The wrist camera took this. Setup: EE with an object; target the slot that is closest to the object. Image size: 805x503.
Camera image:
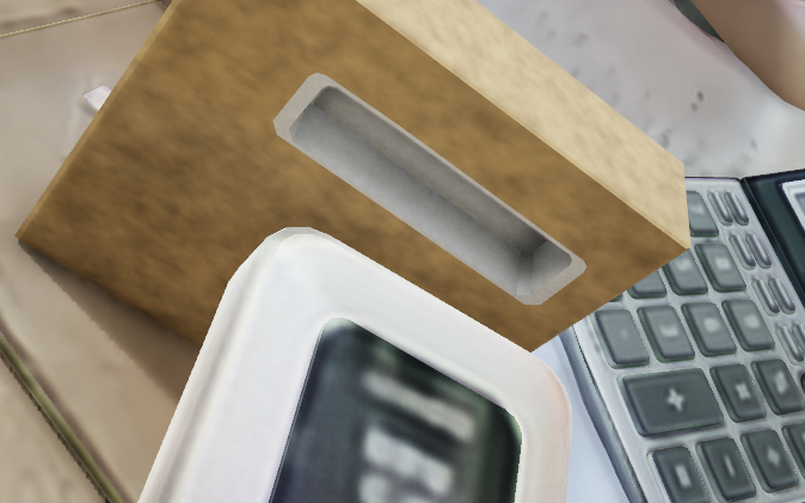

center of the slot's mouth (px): (433, 198)
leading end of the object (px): (415, 308)
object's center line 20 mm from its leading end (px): (390, 413)
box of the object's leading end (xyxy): [265, 215, 558, 388]
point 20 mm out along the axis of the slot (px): (418, 268)
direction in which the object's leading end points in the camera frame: [0.22, -0.75, 0.63]
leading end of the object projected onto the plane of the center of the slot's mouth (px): (441, 179)
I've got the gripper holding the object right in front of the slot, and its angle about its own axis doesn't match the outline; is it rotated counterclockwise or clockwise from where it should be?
It's rotated 2° counterclockwise from where it should be.
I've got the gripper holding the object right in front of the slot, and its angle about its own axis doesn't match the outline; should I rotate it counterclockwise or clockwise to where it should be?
Rotate it 2° clockwise.
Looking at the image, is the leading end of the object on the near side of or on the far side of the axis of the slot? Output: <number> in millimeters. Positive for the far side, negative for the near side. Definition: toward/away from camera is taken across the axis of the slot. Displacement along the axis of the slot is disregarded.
-5.1
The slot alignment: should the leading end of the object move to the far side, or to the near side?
far side
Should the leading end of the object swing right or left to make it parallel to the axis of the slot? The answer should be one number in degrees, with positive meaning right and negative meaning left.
-1
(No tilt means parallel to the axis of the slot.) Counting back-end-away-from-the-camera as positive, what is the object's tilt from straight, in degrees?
8 degrees
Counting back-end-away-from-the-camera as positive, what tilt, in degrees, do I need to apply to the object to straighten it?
-8 degrees
